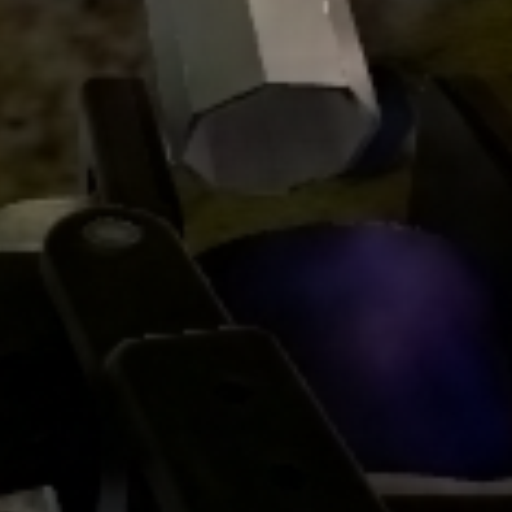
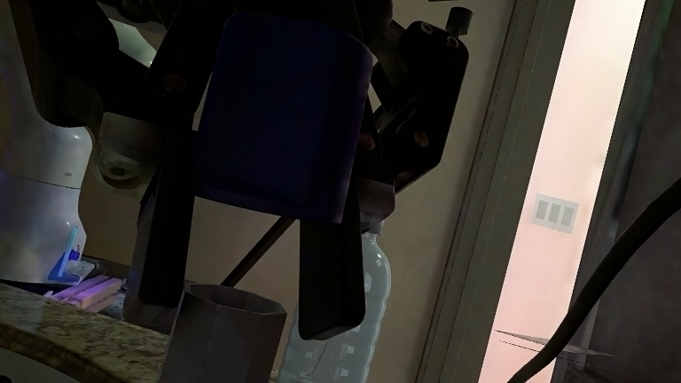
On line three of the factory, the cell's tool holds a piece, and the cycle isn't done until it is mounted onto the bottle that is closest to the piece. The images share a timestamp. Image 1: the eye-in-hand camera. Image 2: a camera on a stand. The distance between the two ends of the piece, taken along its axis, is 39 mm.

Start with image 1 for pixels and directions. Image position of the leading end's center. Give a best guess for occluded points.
[315, 303]

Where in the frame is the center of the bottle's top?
[276, 141]

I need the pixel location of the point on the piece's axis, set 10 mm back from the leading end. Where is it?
[328, 391]

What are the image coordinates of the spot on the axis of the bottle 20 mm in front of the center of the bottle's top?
[310, 296]

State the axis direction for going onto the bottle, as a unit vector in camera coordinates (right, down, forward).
[-0.06, -0.79, 0.61]

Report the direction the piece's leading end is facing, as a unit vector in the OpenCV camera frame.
[0.01, -0.81, 0.59]

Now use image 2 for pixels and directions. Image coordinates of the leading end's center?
[263, 207]

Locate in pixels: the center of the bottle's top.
[236, 297]

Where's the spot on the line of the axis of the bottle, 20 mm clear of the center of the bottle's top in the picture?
[261, 210]

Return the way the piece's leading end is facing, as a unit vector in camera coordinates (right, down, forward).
[-0.22, 0.98, 0.00]

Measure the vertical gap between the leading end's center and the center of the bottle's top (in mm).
20.8 mm

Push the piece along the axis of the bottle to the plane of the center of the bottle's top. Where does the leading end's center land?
[237, 298]

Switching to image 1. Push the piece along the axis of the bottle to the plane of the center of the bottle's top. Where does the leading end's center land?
[279, 141]

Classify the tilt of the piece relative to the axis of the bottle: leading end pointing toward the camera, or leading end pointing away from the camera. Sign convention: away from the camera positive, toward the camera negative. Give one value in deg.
-0.3

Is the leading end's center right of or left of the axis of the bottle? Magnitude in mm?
right, 0.4 mm

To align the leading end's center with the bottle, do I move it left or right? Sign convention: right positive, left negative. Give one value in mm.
-0.4

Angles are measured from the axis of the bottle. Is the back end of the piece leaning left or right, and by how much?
Left, 4.1°
